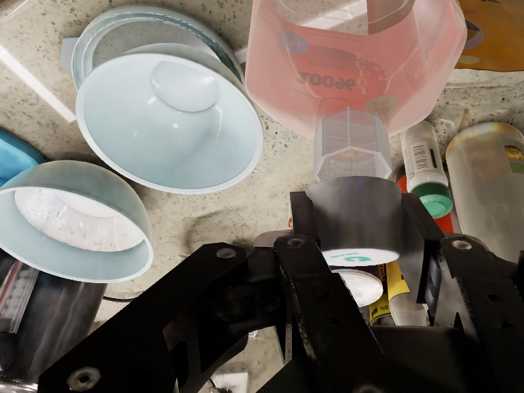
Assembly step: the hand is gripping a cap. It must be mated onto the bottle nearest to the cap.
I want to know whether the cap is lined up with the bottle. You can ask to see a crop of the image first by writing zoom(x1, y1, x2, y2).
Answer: zoom(270, 110, 460, 300)
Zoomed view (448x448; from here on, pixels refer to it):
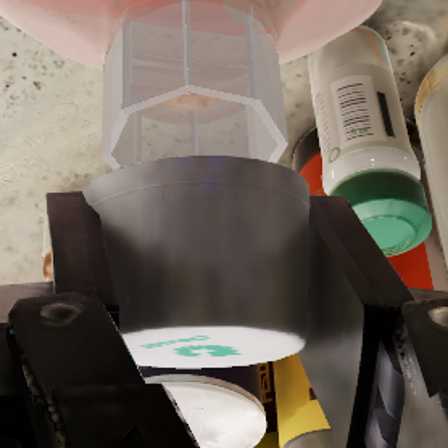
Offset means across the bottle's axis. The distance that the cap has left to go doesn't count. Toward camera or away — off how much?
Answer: 2 mm away from the camera.
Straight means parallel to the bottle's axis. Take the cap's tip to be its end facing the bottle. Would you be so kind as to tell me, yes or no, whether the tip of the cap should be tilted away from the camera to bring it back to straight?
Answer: Yes
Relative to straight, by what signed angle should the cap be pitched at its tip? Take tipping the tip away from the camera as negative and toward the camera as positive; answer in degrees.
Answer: -21°
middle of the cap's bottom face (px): (193, 194)
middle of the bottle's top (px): (192, 149)
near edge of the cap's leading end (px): (191, 154)
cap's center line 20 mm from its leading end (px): (198, 326)
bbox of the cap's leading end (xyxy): [81, 154, 307, 227]
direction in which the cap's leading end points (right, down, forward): [0.02, -0.95, 0.32]
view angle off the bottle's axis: 48 deg
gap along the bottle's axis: 7 mm
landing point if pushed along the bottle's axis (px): (191, 160)
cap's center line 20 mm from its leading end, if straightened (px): (197, 306)
